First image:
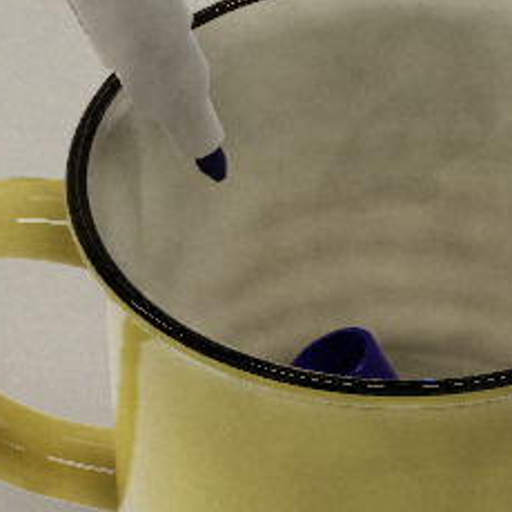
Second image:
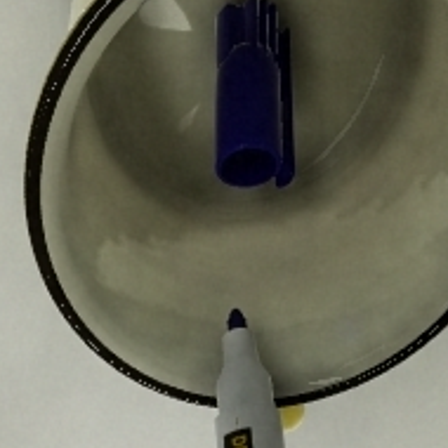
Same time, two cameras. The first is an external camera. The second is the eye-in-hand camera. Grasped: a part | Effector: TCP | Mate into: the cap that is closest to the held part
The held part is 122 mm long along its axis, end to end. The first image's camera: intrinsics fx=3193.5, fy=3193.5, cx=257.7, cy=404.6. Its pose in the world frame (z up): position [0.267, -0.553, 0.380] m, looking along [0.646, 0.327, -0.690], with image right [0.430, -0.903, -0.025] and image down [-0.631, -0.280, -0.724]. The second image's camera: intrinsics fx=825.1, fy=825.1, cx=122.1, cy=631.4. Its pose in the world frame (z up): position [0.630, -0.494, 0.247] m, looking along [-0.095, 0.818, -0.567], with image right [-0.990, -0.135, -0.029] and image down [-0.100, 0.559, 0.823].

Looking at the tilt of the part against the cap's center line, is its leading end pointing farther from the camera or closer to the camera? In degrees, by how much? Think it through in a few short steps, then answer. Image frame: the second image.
Leading end at (235, 308)
30 mm back along its center line: (248, 426)
If it were straight, that would be at (236, 434)
The difference has a component of 6.1 px closer to the camera
At about 1.48 px/mm, that's 6.1 / 1.48 = 4.1 mm
Its back end leans asin(4.1 / 30) = 8° that way, so its leading end points farther from the camera
So: 8° farther
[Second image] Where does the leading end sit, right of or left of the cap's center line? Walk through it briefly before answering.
Leading end at (235, 308), cap at (248, 167)
Gap along the axis ≈ 34.6 mm
Pushed straight in, it lands at (234, 168)
Its miss has a component of 14.1 px left
Scale that way ≈ 4.3 px/mm
Offset = 14.1 / 4.3 = 3.3 mm
So: left
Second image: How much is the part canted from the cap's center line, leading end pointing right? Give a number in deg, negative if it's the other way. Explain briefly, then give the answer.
Leading end at (235, 308)
30 mm back along its center line: (248, 426)
If it were straight, that would be at (236, 434)
The difference has a component of 12.2 px right
At about 4.48 px/mm, that's 12.2 / 4.48 = 2.7 mm
Its back end leans asin(2.7 / 30) = 5° that way, so its leading end points left
So: -5
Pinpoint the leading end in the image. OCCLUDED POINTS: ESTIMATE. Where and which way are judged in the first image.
(221, 179)
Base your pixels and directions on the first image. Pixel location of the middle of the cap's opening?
(328, 361)
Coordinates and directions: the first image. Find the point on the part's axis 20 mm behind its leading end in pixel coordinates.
(168, 79)
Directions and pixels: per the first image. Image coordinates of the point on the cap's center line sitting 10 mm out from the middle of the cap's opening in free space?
(297, 313)
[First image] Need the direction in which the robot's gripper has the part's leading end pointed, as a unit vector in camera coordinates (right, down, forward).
[0.38, 0.68, 0.62]
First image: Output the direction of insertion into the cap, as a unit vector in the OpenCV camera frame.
[0.49, 0.71, 0.50]
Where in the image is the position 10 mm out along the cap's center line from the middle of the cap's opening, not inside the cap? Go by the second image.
(248, 207)
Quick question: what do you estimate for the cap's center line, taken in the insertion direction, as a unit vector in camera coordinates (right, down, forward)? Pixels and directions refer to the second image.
[0.01, -1.00, 0.10]
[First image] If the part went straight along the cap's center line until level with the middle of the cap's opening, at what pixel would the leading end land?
(332, 347)
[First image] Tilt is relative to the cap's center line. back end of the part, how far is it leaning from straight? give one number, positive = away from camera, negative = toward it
-8°
